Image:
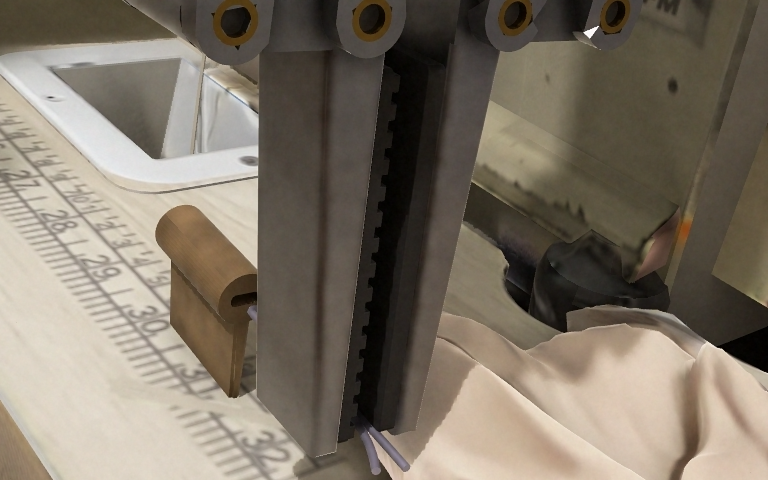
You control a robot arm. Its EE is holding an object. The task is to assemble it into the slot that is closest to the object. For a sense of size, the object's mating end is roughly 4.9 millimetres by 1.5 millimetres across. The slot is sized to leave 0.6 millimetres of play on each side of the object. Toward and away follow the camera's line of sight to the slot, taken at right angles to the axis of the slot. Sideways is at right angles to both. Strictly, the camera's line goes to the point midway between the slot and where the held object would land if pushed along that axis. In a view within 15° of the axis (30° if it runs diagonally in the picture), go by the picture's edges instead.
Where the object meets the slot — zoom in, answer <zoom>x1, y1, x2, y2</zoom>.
<zoom>180, 240, 280, 340</zoom>
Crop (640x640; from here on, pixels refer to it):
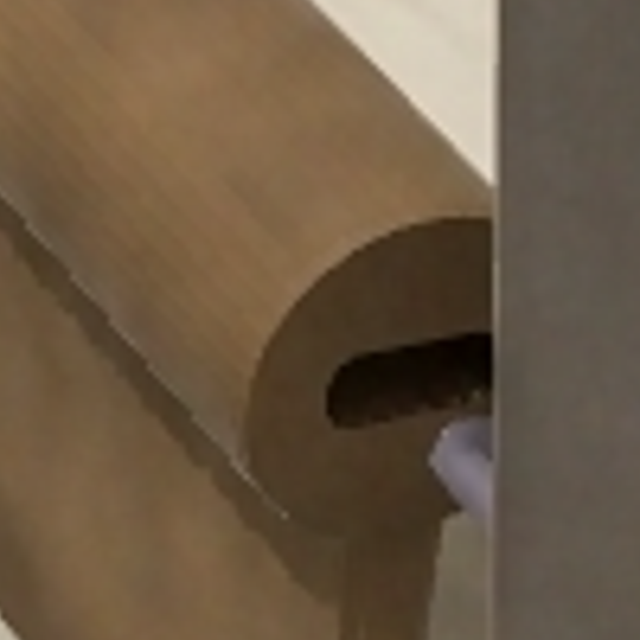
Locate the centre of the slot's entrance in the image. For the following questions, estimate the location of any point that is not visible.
[414, 379]
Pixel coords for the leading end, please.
[475, 427]
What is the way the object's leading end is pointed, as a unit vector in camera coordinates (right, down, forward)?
[-0.55, -0.47, 0.69]
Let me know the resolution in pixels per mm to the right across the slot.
32.8
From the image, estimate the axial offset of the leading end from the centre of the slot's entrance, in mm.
5.4
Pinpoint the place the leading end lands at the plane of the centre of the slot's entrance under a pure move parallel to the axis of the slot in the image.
[394, 338]
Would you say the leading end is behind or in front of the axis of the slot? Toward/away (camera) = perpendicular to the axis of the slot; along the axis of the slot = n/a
in front
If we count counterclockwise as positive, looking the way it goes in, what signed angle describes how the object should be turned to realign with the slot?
8°
